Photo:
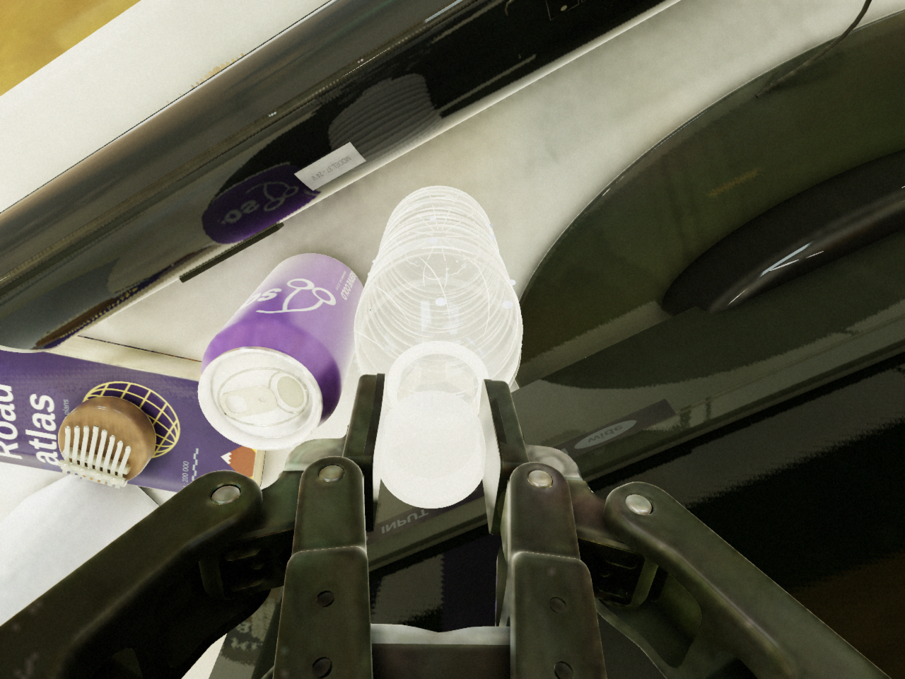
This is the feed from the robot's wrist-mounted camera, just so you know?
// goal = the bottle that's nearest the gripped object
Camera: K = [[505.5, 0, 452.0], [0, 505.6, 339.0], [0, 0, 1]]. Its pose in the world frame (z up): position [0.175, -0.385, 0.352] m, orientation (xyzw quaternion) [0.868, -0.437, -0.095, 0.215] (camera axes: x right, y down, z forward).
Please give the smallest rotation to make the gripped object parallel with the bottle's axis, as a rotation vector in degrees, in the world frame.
[6, -10, 0]
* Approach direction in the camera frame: [-0.02, -0.46, 0.89]
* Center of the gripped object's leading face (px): (431, 438)

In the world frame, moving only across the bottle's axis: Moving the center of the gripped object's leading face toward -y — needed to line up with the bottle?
No
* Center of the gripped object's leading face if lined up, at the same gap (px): (438, 423)
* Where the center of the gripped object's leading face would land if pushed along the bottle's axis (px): (432, 425)

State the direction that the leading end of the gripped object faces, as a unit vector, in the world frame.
[-0.18, -0.10, -0.98]
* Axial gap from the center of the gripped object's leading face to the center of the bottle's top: 5.6 mm
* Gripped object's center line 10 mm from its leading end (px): (432, 455)

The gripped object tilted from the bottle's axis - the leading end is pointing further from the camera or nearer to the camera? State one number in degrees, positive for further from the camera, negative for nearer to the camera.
12

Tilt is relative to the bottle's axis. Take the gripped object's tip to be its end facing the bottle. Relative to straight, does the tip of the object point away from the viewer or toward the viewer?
away
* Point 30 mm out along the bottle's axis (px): (438, 486)

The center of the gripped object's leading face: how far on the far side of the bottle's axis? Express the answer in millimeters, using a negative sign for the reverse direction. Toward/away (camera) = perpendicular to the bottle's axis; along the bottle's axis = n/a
5.0

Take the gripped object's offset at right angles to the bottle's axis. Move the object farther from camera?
No
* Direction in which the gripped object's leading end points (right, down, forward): [-0.05, -0.27, 0.96]

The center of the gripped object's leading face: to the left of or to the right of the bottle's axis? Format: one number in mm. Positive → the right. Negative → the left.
-1.9
